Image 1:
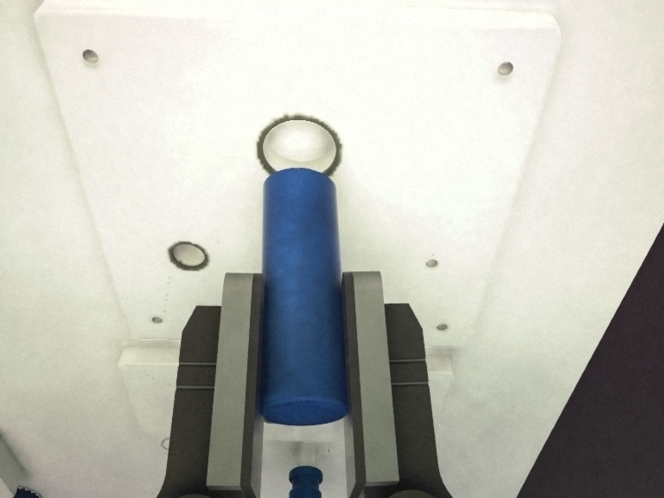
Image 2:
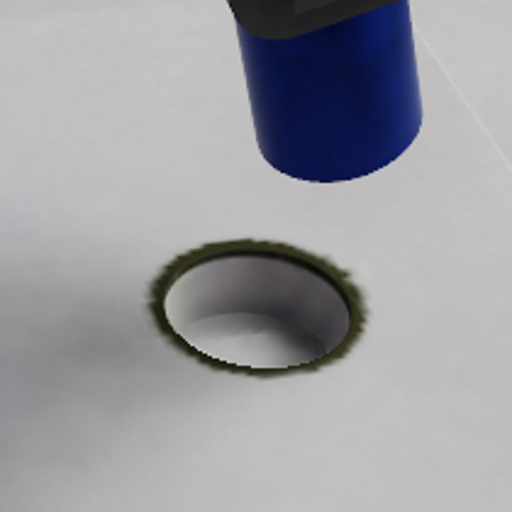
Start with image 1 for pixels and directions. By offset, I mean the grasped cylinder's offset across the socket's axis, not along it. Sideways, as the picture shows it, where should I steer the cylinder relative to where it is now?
Further left
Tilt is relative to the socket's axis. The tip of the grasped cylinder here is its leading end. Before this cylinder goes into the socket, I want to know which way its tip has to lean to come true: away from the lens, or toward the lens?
Away from the lens
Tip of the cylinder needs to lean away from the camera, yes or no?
Yes
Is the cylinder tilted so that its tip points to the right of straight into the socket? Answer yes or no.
no
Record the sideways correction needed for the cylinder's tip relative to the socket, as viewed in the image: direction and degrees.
Right, 4°
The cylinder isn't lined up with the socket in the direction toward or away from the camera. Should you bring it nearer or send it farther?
Farther
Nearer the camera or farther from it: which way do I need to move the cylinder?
Farther from it.
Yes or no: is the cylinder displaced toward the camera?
Yes
